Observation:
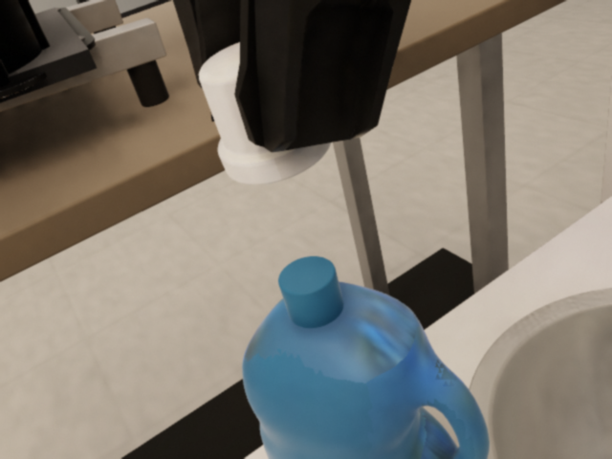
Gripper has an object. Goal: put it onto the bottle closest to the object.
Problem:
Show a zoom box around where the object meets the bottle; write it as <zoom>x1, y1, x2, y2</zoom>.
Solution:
<zoom>200, 110, 430, 340</zoom>
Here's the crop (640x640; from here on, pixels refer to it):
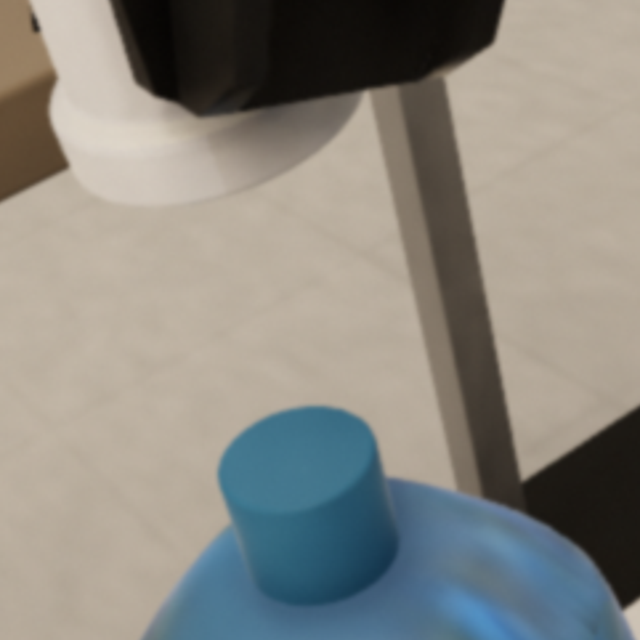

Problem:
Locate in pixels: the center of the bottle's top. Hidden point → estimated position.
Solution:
(295, 455)

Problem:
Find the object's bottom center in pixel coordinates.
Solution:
(218, 117)

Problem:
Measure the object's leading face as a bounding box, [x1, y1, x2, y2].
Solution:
[73, 34, 368, 212]

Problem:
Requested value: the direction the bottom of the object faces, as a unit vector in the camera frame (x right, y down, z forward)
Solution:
[0.28, 0.75, 0.60]

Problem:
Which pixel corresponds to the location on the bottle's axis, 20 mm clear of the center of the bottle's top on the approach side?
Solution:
(244, 281)

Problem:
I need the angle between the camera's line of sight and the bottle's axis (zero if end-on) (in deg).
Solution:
52°

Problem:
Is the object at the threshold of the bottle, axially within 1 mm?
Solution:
no

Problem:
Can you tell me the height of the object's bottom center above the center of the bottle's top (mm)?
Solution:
35.4 mm

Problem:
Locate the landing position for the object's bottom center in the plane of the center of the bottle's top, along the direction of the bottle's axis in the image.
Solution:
(312, 444)

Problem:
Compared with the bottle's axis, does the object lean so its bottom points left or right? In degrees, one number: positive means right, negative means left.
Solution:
+4

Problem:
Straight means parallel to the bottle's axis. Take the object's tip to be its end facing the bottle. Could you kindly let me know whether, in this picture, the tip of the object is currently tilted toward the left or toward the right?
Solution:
The tip is tilted toward the right.

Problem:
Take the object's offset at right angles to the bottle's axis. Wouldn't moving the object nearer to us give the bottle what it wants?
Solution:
Yes

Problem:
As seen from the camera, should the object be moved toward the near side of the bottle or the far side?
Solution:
near

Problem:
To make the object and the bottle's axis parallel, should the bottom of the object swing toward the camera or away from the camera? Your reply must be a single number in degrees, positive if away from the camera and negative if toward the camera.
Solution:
-3

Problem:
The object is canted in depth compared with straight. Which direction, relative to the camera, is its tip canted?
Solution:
Away from the camera
